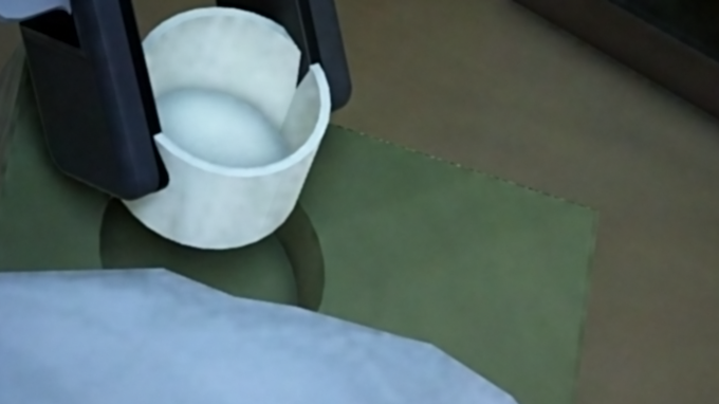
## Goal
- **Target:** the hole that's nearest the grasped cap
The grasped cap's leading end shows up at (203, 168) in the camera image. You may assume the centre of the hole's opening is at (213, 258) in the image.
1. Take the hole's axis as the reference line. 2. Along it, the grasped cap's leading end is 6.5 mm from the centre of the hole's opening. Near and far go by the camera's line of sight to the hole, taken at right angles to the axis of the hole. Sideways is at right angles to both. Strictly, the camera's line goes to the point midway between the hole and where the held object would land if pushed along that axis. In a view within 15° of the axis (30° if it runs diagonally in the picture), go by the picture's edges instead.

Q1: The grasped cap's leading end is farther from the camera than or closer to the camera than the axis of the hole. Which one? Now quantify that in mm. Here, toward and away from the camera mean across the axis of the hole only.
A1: farther, 6 mm
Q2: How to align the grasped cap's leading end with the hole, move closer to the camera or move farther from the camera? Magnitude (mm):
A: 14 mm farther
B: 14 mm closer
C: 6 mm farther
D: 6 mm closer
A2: D
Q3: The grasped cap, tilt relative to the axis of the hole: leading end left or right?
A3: right
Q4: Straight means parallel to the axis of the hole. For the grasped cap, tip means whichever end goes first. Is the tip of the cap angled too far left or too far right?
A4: Too far right
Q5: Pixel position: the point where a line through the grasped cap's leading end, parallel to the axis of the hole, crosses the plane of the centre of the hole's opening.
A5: (186, 188)
